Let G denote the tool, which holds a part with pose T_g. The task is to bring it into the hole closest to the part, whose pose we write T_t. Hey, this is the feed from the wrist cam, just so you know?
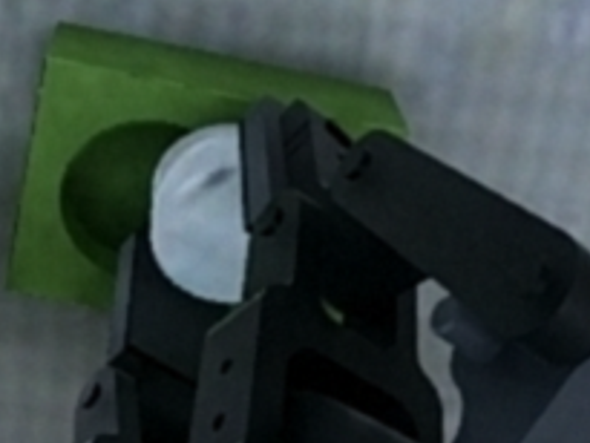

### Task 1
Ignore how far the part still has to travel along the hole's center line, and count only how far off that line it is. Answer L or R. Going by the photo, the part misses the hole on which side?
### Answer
R
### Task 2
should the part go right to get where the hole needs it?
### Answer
no
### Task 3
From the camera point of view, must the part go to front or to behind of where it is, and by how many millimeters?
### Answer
To behind, 4 mm
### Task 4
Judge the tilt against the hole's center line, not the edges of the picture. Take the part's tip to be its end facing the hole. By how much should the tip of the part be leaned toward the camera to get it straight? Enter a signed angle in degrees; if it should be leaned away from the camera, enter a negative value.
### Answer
-8°
